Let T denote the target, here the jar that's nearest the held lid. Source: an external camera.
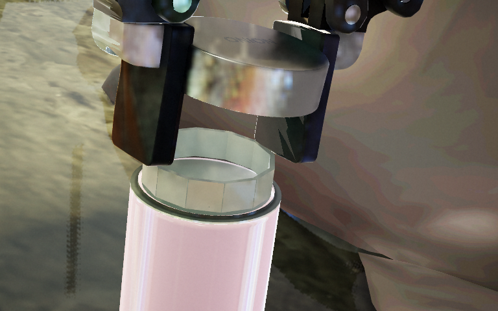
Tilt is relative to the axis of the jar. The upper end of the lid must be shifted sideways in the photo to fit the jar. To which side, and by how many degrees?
Left, 6°
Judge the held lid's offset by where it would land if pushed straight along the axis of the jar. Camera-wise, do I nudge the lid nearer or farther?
farther
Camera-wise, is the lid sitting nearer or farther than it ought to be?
nearer
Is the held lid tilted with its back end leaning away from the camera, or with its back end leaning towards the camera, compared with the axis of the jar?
Away
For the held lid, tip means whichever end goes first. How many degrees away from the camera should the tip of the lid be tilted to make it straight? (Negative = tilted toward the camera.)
4°
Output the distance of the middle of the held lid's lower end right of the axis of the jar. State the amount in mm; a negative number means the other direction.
5.4
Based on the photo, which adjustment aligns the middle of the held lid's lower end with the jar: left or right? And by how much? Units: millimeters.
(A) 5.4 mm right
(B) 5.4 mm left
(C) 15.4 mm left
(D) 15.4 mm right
B
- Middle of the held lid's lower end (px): [238, 86]
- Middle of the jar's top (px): [210, 153]
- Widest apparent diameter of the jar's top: 132 px
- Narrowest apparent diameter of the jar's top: 53 px
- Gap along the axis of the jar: 24.0 mm
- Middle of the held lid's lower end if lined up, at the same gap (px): [220, 74]
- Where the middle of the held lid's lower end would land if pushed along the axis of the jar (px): [228, 168]
